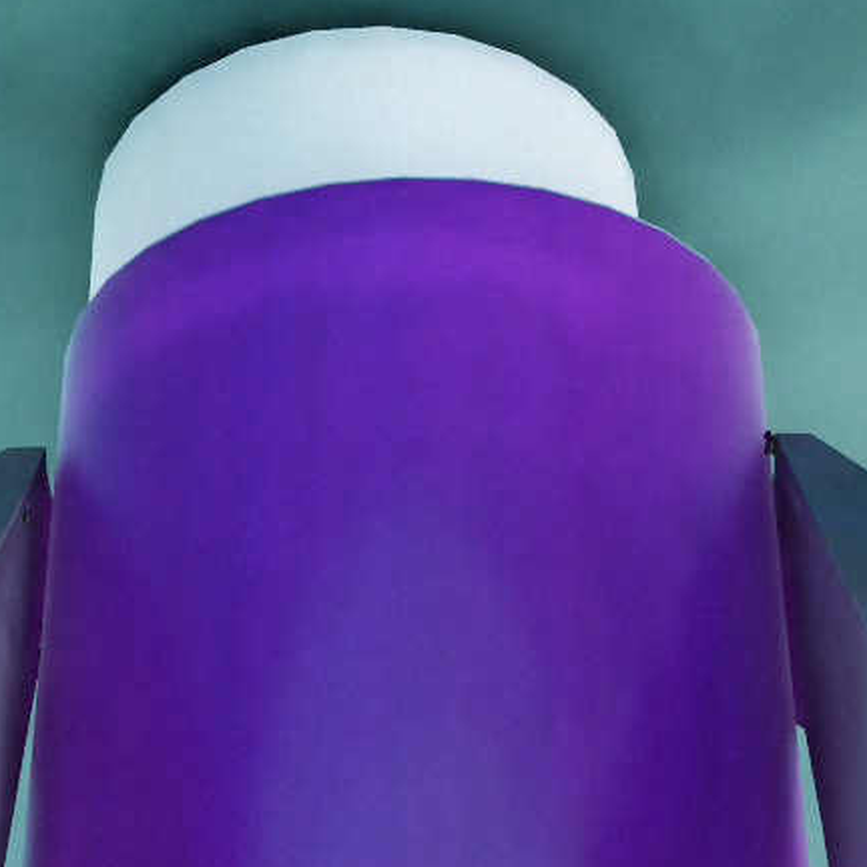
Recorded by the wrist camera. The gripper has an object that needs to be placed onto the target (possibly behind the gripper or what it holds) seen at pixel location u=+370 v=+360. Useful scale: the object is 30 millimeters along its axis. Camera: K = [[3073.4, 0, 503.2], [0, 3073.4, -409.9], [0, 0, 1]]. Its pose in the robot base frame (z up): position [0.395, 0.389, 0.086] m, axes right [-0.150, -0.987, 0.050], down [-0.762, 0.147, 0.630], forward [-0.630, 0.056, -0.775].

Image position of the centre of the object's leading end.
(414, 370)
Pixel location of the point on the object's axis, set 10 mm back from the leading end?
(415, 608)
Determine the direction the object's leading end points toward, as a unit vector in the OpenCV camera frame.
[-0.03, -0.71, 0.71]
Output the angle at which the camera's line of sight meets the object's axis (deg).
59
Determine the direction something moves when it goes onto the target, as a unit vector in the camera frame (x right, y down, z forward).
[-0.05, -0.63, 0.77]
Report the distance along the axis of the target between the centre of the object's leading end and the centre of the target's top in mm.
2.7 mm
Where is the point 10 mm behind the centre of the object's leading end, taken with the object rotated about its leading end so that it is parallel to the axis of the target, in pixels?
(421, 593)
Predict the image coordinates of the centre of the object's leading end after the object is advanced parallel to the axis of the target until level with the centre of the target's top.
(412, 313)
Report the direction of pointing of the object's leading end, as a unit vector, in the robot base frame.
[0.10, -0.04, -0.99]
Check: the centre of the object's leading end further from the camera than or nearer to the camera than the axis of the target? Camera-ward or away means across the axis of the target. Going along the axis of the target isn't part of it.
nearer
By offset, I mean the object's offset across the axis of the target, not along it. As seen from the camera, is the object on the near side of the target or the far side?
near
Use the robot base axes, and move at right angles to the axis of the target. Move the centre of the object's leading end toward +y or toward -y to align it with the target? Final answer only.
+y
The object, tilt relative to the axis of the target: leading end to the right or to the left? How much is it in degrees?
1 degree right
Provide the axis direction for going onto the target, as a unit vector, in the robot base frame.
[0.00, 0.00, -1.00]
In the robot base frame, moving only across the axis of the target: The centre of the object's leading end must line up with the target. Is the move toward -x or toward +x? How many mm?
2.7 mm -x
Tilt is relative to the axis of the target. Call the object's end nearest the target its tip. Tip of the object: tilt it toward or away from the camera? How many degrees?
Away, 6°
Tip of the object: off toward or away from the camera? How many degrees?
Toward, 6°
